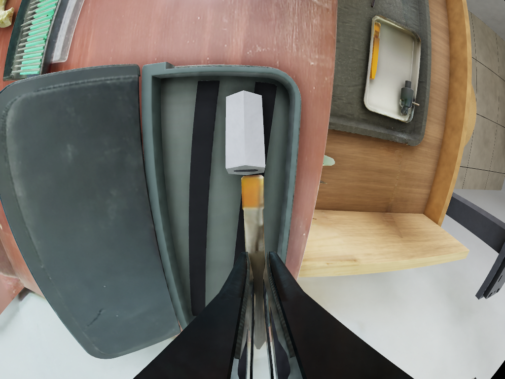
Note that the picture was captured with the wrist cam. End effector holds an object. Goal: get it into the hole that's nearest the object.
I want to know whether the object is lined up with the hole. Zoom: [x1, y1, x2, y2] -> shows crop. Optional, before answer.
[210, 150, 330, 270]
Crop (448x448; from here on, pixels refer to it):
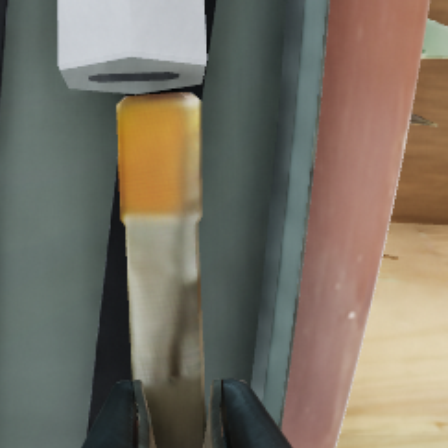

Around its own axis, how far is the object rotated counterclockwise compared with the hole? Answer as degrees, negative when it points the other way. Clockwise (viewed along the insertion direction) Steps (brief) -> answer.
Across its leading end, its midline runs from [118, 98] to [199, 92]
Matched to the hole, that would run from [116, 97] to [200, 93]
So it's rolled about 16° counterclockwise
Answer: 16

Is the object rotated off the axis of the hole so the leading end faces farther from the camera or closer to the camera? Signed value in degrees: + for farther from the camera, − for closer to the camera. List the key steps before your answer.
If it were straight, the object would be seen about 78° from end-on
It's seen about 84° from end-on
Its rear end leans 84 - 78 = 6° farther from the camera, so its leading end points closer to the camera
Answer: -6
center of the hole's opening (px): [133, 77]
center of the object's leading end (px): [158, 95]
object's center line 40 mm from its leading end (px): [171, 425]
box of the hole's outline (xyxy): [87, 72, 179, 82]
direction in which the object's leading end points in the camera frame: [-0.04, -1.00, 0.05]
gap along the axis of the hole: 2.2 mm
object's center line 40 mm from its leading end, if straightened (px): [169, 433]
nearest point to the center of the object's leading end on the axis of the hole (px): [134, 95]
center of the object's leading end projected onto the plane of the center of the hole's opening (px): [158, 77]
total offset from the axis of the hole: 2.9 mm
